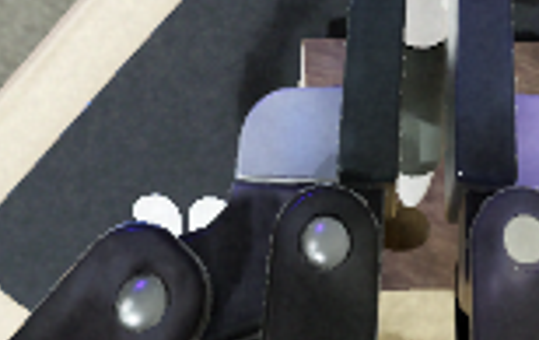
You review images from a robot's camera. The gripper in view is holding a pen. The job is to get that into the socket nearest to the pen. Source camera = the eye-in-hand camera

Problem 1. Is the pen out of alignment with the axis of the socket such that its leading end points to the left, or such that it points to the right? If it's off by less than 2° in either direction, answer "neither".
neither

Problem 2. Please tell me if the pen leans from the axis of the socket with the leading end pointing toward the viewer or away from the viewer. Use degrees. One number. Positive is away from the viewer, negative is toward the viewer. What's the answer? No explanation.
20
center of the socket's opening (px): (398, 226)
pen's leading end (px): (410, 197)
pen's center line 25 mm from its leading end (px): (415, 127)
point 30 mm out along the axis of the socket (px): (412, 100)
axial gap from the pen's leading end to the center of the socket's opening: 7.4 mm
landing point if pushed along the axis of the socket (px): (407, 227)
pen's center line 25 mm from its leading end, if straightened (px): (422, 91)
